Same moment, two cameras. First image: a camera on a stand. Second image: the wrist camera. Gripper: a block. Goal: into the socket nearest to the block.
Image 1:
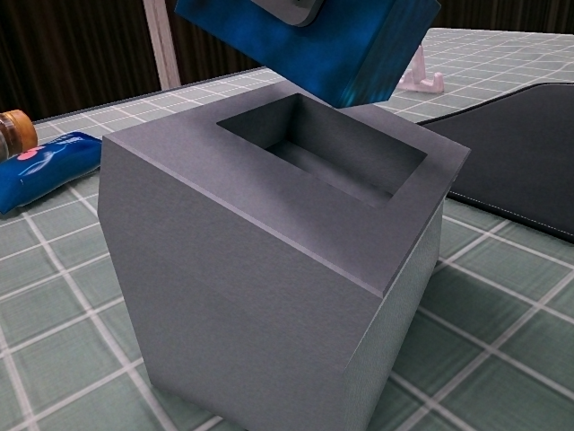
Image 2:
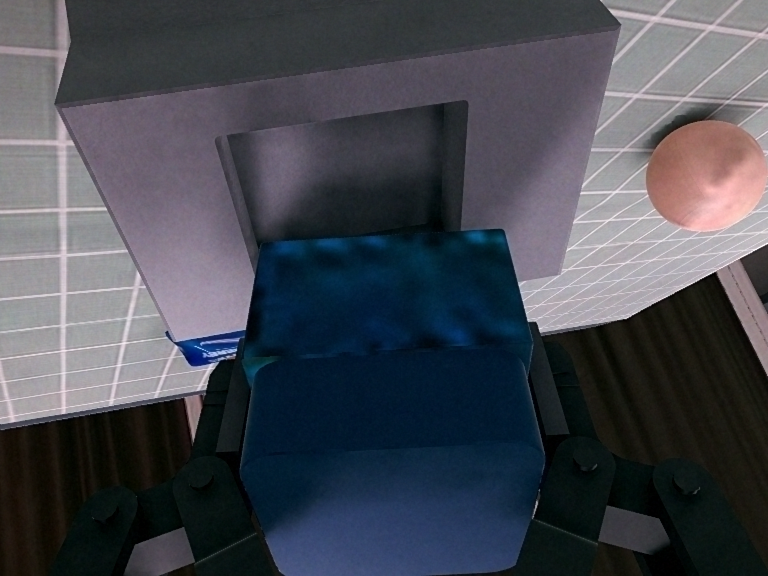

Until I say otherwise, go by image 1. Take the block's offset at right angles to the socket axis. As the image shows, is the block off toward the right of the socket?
No

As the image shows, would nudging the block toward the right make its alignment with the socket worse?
No

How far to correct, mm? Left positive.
-22 mm

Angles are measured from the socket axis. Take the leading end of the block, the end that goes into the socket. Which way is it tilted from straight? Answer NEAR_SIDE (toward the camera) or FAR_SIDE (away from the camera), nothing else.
NEAR_SIDE

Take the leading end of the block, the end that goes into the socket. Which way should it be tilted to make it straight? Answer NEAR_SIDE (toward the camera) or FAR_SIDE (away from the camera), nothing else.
FAR_SIDE

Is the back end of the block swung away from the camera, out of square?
Yes

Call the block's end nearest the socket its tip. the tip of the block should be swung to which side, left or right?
right

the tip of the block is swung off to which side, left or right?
left

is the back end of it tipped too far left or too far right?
right

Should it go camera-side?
Yes.
